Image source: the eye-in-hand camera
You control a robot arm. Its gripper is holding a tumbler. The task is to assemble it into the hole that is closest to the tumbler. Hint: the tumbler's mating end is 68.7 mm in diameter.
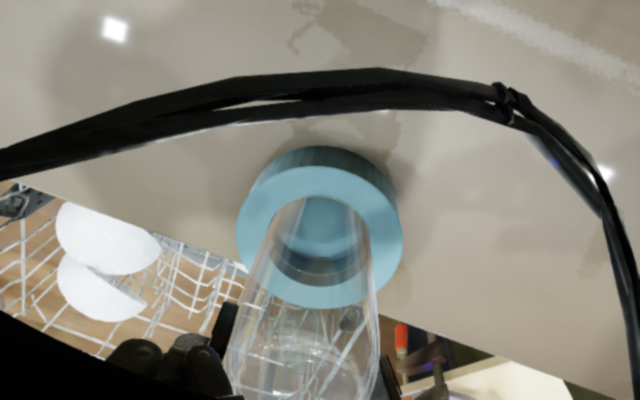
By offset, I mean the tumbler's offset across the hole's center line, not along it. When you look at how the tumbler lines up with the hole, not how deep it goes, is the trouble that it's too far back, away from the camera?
No
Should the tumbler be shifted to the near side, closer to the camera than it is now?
No
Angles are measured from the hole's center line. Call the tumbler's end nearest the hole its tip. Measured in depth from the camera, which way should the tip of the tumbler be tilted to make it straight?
Away from the camera
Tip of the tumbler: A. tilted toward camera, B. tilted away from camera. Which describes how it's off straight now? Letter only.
A
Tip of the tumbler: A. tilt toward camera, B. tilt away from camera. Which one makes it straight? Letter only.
B
